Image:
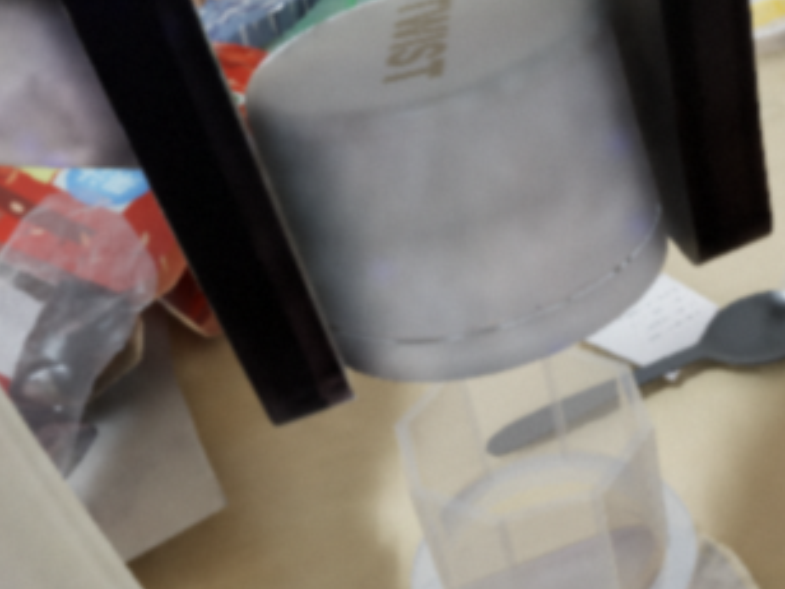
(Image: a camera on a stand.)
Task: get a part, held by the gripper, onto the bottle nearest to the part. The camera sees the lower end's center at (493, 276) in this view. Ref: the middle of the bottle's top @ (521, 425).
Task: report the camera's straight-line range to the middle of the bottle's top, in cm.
12.5 cm
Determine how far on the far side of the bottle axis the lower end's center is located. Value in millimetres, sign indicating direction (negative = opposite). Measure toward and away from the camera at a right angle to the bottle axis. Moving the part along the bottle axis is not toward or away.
0.1
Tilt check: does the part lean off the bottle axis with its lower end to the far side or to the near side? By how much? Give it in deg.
8 deg to the near side
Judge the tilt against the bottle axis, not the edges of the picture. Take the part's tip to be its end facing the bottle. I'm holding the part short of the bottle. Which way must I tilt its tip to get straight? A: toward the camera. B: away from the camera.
B
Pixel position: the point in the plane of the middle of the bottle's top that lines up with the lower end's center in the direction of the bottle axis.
(528, 423)
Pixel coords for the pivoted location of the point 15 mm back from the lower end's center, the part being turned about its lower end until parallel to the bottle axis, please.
(457, 125)
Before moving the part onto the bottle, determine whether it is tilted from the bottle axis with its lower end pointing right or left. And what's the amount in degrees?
4 deg right
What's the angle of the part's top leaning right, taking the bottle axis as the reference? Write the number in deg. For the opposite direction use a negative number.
-4
